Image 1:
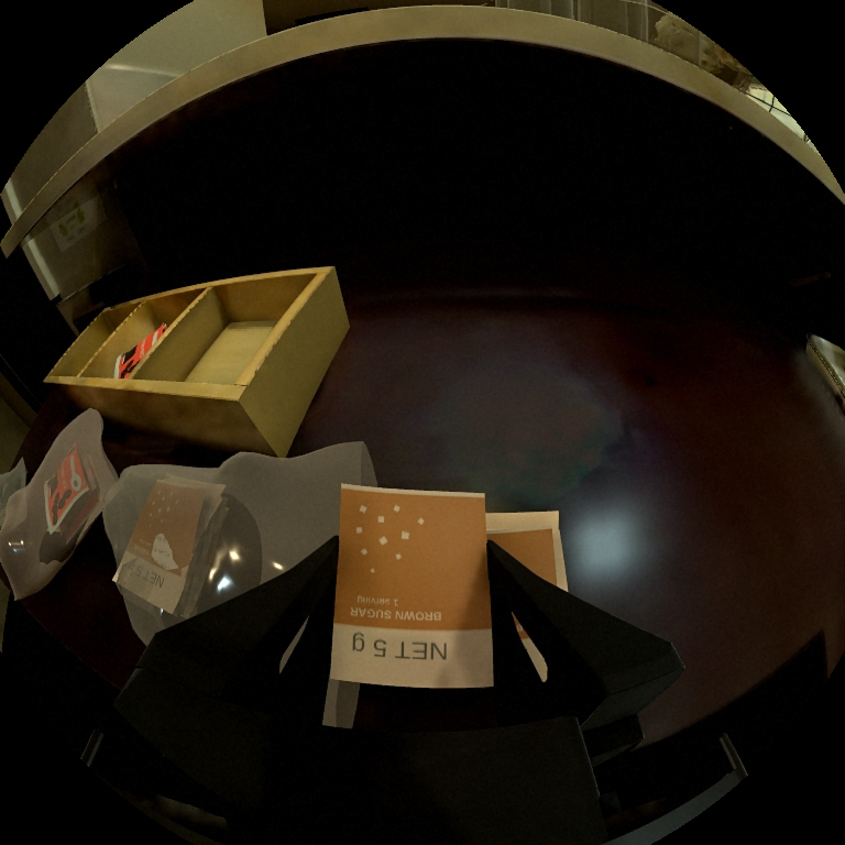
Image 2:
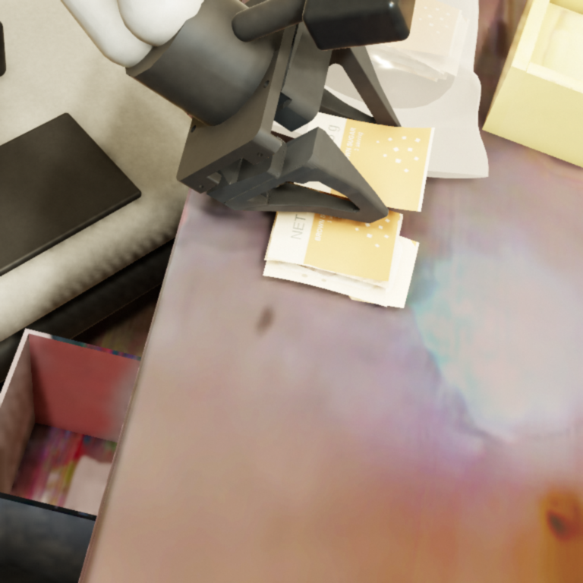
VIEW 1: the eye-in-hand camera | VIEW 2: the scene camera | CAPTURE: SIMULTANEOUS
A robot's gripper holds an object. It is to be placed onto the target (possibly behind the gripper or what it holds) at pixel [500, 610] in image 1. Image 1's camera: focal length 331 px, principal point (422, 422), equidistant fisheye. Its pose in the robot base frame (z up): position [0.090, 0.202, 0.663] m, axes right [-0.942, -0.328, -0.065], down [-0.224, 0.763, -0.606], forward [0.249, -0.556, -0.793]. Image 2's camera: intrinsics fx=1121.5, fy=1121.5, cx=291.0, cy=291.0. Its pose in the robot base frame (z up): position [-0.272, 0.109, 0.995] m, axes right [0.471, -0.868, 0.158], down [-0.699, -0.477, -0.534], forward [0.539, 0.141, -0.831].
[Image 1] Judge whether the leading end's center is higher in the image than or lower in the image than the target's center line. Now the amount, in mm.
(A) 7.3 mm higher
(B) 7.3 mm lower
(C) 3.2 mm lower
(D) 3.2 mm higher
A
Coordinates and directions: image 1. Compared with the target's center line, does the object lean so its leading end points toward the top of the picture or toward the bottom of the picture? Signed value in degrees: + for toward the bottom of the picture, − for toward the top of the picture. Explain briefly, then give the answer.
Leading end at (422, 587)
10 mm back along its center line: (423, 584)
If it were straight, that would be at (420, 582)
The difference has a component of 2.1 px toward the bottom of the picture
At about 3.27 px/mm, that's 2.1 / 3.27 = 0.6 mm
Its tail end leans asin(0.6 / 10) = 3° that way, so its leading end points toward the top of the picture
Answer: -3
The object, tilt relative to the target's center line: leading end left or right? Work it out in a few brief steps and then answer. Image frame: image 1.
Leading end at (422, 587)
10 mm back along its center line: (423, 584)
If it were straight, that would be at (420, 582)
The difference has a component of 2.8 px right
At about 3.45 px/mm, that's 2.8 / 3.45 = 0.8 mm
Its tail end leans asin(0.8 / 10) = 5° that way, so its leading end points left
Answer: left
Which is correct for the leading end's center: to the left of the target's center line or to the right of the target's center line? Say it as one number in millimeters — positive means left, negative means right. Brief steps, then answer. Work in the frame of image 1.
Leading end at (422, 587), target at (500, 610)
Gap along the axis ≈ 21.9 mm
Pushed straight on, it lands at (426, 596)
Its miss has a component of 73.8 px left
Scale that way ≈ 2.66 px/mm
Offset = 73.8 / 2.66 = 27.7 mm
Answer: 27.7
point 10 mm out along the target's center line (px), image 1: (504, 608)
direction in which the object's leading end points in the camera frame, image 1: [-0.02, 0.56, 0.83]
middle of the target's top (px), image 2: (334, 231)
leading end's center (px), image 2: (363, 167)
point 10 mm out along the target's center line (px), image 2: (337, 219)
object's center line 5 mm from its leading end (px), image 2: (364, 161)
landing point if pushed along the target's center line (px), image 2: (354, 193)
